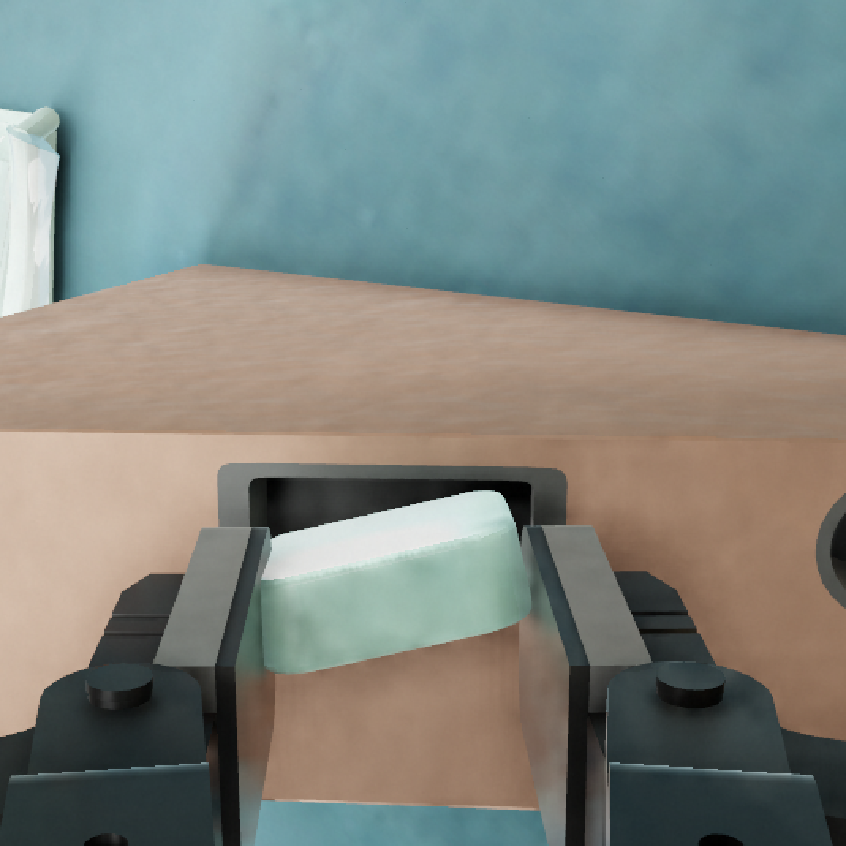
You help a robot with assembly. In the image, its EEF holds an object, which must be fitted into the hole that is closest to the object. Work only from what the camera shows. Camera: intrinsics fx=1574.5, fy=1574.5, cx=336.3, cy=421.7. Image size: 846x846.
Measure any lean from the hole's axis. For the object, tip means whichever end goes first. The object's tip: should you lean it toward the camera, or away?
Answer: toward
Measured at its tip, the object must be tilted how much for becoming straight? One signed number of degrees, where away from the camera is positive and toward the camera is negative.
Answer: -10°
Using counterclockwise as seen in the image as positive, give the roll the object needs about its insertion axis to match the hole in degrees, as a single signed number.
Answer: -13
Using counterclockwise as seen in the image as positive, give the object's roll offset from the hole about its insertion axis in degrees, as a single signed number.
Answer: 13
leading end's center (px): (387, 556)
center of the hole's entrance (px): (390, 539)
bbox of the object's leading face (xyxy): [259, 486, 515, 625]
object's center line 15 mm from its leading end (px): (386, 586)
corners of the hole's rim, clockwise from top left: (248, 476), (534, 480), (532, 601), (252, 595)
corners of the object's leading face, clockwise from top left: (259, 539), (495, 486), (515, 573), (280, 625)
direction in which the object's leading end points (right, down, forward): [0.03, -0.11, 0.99]
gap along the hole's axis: 3.8 mm
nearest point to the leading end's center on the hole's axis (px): (388, 551)
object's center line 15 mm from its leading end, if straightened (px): (376, 610)
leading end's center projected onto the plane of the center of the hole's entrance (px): (389, 543)
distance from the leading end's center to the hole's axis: 0.6 mm
